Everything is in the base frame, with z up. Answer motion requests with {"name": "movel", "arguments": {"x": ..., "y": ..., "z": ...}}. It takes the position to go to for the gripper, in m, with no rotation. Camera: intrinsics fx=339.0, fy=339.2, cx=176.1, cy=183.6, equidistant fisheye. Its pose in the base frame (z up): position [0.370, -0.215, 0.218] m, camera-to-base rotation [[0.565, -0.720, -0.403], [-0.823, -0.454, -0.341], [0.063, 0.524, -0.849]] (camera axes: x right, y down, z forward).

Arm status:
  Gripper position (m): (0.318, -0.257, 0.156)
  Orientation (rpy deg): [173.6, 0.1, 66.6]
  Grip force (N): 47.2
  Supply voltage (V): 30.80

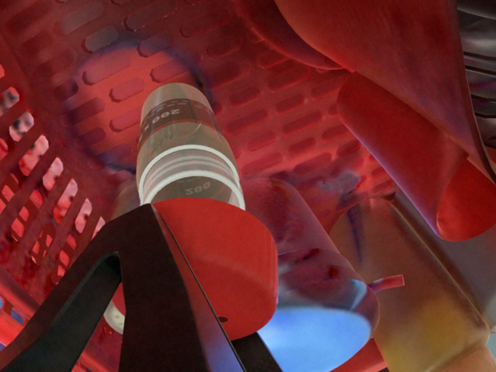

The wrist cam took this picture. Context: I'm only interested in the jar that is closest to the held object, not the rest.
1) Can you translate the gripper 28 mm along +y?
{"name": "movel", "arguments": {"x": 0.318, "y": -0.229, "z": 0.156}}

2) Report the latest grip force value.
47.2 N

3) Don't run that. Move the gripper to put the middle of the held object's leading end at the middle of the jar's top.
{"name": "movel", "arguments": {"x": 0.316, "y": -0.260, "z": 0.134}}
